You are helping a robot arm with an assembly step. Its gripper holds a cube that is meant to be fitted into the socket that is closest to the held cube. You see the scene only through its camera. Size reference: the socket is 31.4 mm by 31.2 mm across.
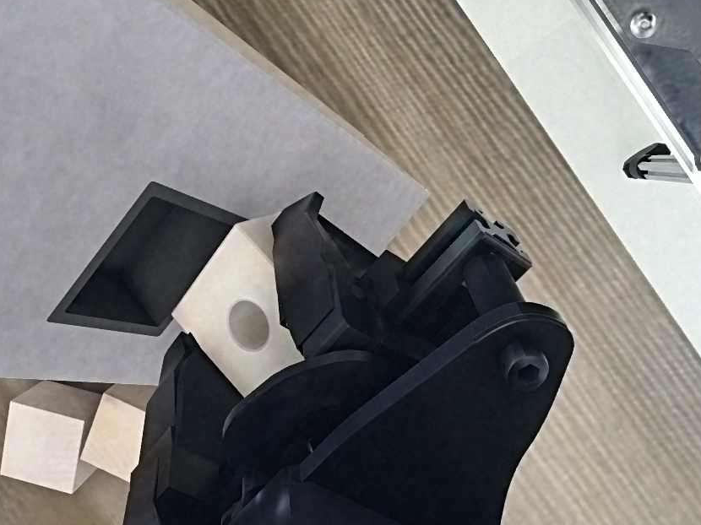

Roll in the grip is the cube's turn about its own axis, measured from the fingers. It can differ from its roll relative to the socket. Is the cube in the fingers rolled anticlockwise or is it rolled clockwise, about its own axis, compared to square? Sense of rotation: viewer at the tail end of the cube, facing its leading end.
anticlockwise
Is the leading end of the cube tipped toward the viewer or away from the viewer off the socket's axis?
toward
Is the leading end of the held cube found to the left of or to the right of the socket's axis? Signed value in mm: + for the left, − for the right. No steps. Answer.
-16.0
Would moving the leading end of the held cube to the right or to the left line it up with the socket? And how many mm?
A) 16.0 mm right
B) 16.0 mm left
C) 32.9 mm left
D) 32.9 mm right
B
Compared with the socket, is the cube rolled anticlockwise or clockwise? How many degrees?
20 degrees anticlockwise
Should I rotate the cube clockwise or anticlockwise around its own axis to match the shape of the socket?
clockwise
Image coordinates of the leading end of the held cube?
(243, 255)
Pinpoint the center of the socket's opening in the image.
(155, 267)
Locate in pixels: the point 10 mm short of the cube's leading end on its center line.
(272, 289)
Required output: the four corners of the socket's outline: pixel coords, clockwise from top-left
(152, 195), (237, 227), (158, 327), (63, 312)
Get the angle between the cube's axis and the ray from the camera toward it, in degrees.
71
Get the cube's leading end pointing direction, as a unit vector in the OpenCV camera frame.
[-0.64, -0.71, 0.29]
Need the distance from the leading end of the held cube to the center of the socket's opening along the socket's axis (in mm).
11.7
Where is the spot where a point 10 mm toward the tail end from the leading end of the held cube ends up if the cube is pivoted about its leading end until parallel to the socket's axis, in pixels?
(271, 285)
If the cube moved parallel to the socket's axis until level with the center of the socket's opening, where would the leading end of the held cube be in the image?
(212, 222)
